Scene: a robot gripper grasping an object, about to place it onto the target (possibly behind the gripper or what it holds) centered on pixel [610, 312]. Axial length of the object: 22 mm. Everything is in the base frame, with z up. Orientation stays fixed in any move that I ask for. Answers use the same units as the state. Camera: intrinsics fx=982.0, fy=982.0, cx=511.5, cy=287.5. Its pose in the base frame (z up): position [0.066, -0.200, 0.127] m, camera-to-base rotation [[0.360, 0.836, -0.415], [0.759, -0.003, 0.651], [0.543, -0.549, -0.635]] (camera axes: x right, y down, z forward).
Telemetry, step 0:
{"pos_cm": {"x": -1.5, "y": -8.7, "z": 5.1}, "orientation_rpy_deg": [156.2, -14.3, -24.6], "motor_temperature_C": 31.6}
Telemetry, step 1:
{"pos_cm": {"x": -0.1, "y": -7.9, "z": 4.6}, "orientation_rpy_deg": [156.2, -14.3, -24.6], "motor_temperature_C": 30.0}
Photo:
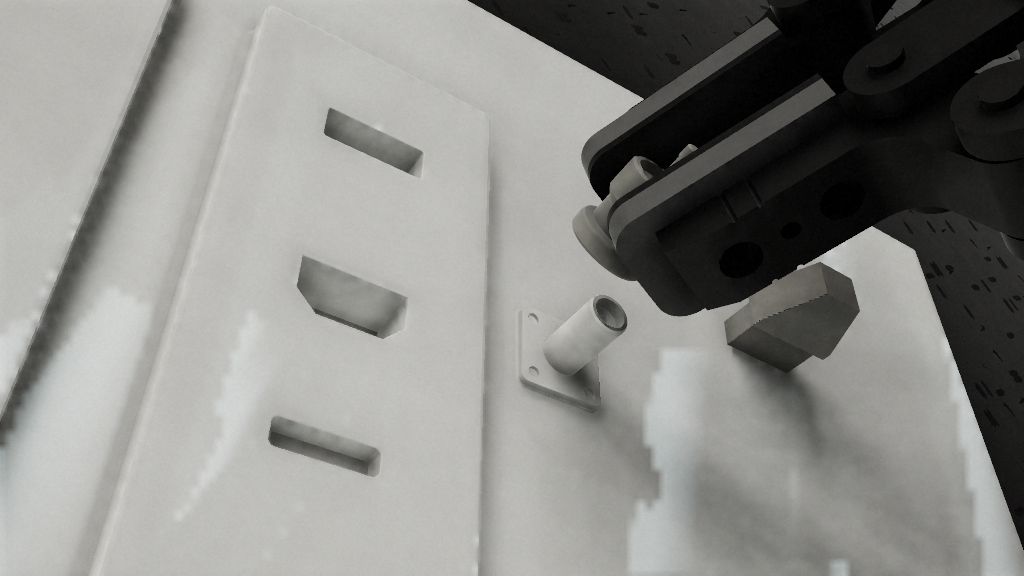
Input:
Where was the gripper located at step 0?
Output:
{"x": -1.5, "y": -8.7, "z": 5.1}

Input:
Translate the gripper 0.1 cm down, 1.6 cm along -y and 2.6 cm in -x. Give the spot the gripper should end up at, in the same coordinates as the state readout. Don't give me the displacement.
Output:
{"x": -2.7, "y": -9.5, "z": 4.5}

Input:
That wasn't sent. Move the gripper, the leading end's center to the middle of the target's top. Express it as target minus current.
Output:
{"x": 0.4, "y": 1.0, "z": -1.3}

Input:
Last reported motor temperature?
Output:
30.0 C
